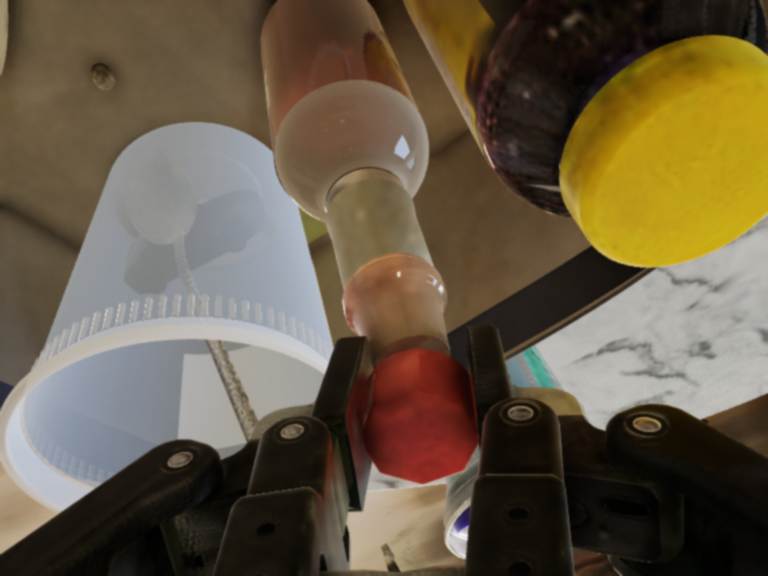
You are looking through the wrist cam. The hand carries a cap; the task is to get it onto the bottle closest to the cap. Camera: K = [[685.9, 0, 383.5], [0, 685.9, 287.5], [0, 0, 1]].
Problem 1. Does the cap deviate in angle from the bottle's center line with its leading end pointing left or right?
right

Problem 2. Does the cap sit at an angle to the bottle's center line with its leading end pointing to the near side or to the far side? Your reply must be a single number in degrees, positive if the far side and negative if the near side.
16

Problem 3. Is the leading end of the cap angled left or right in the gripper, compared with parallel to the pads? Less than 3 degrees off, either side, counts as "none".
none
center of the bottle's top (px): [412, 362]
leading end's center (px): [419, 394]
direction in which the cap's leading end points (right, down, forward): [0.04, -0.50, 0.86]
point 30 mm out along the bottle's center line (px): [444, 476]
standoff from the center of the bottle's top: 9.6 mm
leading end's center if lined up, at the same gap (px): [421, 395]
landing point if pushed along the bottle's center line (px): [410, 361]
